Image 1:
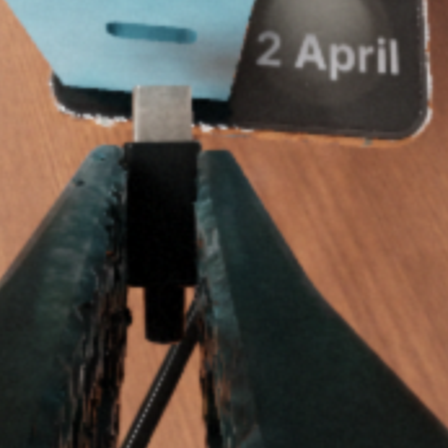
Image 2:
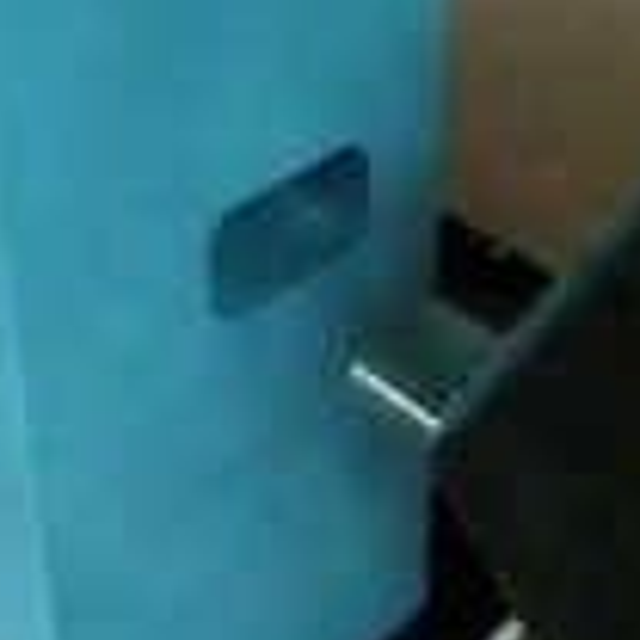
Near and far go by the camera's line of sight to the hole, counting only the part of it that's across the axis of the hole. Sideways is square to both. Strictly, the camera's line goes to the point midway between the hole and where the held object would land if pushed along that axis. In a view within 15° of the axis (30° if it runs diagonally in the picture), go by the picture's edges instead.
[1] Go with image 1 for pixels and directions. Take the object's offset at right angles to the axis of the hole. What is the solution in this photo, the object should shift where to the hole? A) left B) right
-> A
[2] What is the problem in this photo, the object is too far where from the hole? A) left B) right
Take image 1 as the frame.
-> B
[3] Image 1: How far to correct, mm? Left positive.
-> 2.2 mm
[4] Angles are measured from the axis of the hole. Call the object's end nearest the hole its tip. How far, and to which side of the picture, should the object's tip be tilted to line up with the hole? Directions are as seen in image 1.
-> 6.7° to the right
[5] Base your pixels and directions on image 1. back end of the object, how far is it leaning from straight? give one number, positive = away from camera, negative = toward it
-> +6.7°
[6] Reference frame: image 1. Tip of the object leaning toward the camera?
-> Yes
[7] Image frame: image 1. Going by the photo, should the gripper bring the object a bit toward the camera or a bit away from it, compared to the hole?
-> A bit toward the camera, 5.2 mm.
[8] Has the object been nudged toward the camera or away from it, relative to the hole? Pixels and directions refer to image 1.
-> Away from it
